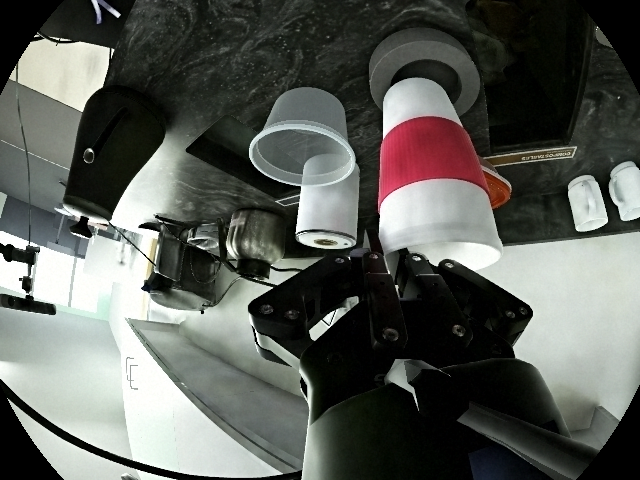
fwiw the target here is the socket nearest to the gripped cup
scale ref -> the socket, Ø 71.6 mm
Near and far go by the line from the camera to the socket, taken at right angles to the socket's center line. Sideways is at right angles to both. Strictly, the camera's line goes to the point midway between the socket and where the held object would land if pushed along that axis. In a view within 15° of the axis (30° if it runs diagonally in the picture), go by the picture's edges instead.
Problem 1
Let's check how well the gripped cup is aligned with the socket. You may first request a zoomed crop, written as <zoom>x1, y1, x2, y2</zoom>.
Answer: <zoom>260, 0, 560, 300</zoom>
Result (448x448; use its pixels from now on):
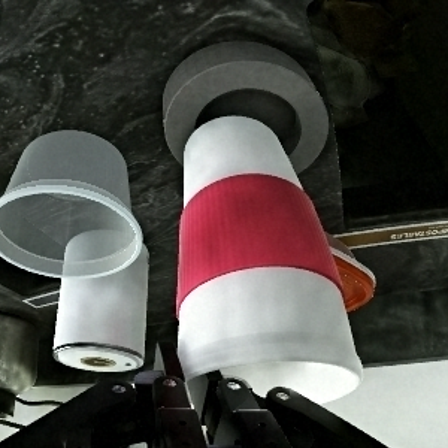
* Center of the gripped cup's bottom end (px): x=233, y=155
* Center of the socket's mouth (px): x=248, y=133
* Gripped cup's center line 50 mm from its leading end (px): x=245, y=207
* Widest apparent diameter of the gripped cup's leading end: 97 px
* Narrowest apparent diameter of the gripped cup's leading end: 75 px
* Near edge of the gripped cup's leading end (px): x=221, y=116
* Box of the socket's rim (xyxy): [194, 88, 301, 170]
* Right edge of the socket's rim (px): x=301, y=126
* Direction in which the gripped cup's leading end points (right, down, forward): [0.10, -0.94, 0.33]
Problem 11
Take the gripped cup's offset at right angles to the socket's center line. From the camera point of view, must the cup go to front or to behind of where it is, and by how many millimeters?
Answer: To front, 15 mm
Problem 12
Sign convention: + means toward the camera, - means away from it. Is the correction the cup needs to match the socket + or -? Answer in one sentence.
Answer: The correction is +.
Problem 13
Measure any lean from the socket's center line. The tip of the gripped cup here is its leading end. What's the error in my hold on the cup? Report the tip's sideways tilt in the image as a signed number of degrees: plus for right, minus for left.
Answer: -2°
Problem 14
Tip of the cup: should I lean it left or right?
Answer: Right.
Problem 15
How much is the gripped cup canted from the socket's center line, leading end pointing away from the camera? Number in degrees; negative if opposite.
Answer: +4
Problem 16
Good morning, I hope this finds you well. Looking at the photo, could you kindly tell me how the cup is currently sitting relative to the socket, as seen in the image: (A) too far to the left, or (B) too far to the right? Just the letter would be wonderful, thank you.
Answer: A
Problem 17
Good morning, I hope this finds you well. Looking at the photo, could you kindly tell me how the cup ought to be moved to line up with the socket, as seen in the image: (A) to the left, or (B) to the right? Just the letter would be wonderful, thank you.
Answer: B
